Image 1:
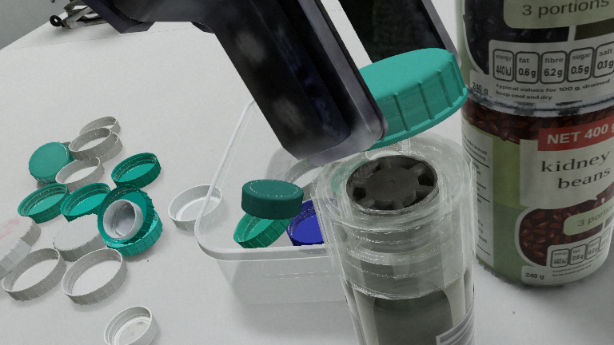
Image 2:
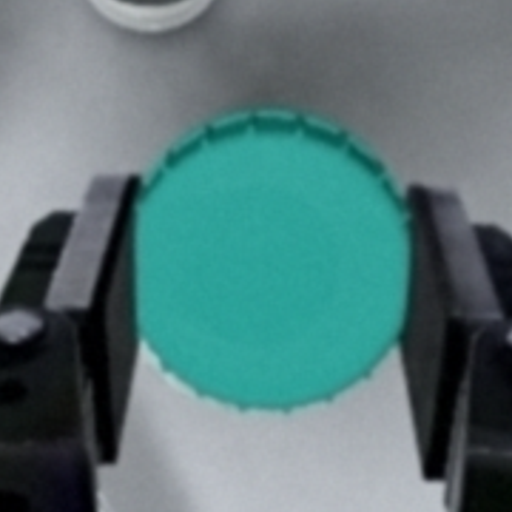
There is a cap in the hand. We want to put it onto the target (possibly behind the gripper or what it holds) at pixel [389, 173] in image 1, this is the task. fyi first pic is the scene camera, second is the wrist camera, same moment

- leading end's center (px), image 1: [389, 117]
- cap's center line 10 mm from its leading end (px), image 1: [376, 82]
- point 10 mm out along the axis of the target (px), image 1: [385, 145]
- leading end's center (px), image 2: [269, 254]
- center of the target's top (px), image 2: [258, 268]
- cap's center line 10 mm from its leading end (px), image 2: [269, 276]
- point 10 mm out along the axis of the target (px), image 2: [265, 270]
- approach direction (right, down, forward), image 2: [-0.17, 0.01, 0.99]
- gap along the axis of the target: 19.0 mm
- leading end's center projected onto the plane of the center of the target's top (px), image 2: [255, 253]
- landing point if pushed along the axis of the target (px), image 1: [397, 174]

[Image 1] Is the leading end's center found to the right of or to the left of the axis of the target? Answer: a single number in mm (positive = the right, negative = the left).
2.3

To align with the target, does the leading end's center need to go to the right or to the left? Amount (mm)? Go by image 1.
left, 2.3 mm

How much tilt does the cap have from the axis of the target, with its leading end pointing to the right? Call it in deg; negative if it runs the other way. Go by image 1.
11

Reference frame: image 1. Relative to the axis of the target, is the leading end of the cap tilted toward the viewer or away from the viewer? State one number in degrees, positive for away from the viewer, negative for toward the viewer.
-14

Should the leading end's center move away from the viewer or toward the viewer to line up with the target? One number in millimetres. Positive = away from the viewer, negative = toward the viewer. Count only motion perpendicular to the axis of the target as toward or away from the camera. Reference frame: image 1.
0.9
